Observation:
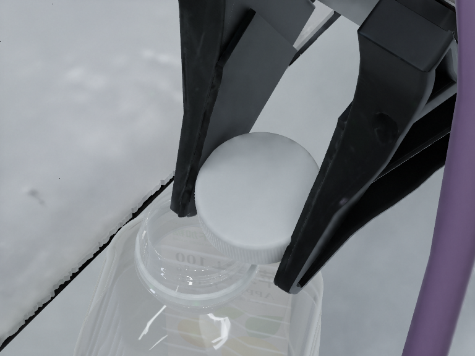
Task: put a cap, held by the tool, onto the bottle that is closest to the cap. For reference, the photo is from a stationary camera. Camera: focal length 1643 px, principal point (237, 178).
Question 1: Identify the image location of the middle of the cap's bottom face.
(261, 205)
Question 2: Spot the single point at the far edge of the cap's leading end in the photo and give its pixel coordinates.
(259, 147)
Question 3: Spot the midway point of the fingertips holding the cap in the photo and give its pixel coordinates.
(227, 247)
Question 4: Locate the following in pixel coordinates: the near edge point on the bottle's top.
(196, 271)
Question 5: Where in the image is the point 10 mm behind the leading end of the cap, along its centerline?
(259, 191)
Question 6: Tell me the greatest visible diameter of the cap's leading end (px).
128 px
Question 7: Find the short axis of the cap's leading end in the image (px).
117 px
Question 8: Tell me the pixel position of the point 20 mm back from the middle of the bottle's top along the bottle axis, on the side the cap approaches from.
(195, 188)
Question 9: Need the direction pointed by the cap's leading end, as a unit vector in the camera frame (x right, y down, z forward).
[0.08, 0.41, 0.91]
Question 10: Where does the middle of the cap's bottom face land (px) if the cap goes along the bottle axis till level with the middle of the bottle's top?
(260, 244)
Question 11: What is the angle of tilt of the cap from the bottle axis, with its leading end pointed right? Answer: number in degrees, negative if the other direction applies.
5
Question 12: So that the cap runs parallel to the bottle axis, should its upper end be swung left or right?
Right
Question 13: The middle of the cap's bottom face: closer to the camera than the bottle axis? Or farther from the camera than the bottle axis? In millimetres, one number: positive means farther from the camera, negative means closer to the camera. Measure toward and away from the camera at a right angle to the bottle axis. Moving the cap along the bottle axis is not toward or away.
-7.3
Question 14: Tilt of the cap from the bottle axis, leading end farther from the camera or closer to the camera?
Farther
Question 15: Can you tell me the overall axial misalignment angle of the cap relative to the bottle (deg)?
13°
